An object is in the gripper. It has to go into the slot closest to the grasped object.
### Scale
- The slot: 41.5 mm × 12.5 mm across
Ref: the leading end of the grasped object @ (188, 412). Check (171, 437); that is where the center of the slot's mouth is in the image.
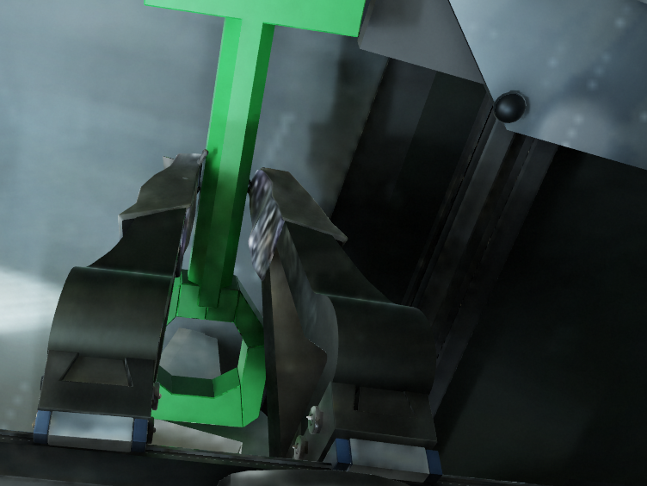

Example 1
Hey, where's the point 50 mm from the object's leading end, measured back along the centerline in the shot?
(213, 255)
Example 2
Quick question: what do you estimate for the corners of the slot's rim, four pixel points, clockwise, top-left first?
(107, 405), (242, 442), (239, 470), (97, 431)
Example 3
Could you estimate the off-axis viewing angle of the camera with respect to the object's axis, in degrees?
59°
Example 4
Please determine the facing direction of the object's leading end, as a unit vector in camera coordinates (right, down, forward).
[-0.14, 0.92, 0.36]
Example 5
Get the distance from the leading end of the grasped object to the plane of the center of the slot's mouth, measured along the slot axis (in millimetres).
4.5 mm
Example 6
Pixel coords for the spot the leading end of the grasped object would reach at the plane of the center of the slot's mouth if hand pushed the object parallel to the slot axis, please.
(185, 424)
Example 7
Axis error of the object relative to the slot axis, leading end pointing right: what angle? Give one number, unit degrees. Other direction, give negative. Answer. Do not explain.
6
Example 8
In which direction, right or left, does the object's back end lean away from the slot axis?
Left
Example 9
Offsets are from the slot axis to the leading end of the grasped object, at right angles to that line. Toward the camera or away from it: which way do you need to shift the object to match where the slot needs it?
Toward
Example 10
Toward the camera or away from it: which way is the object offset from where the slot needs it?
Away
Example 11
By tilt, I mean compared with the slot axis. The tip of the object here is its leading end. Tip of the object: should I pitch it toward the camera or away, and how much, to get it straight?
Away, 5°
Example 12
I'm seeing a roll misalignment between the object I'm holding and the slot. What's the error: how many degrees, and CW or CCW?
9° CCW
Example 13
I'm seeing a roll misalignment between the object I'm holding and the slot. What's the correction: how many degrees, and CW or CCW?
9° CW
